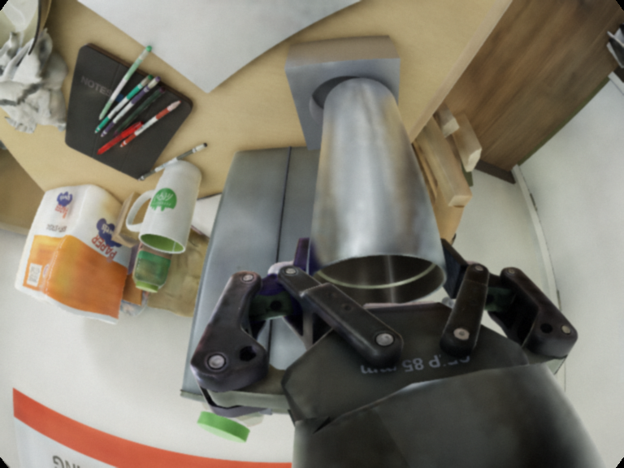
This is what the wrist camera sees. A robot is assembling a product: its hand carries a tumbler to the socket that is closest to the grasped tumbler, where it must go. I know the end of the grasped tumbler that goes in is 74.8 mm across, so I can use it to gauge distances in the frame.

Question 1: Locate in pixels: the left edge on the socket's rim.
(310, 111)

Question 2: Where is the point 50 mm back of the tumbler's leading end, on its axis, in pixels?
(364, 137)

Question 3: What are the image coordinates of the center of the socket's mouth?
(347, 107)

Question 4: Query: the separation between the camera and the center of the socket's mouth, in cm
28.9 cm

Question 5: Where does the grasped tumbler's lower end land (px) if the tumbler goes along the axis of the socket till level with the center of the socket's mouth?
(359, 105)

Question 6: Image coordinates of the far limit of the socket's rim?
(350, 134)

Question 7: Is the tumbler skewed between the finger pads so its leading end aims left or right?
Right

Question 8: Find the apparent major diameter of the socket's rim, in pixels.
76 px

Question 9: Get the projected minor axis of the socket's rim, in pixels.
58 px

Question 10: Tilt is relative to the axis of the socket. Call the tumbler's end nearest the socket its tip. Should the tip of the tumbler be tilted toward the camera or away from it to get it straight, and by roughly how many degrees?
Toward the camera, 8°

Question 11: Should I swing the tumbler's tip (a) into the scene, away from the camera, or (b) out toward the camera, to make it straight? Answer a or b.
b

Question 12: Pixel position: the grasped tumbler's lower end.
(360, 109)

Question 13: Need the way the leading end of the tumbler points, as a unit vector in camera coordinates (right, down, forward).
[0.07, -0.84, 0.55]
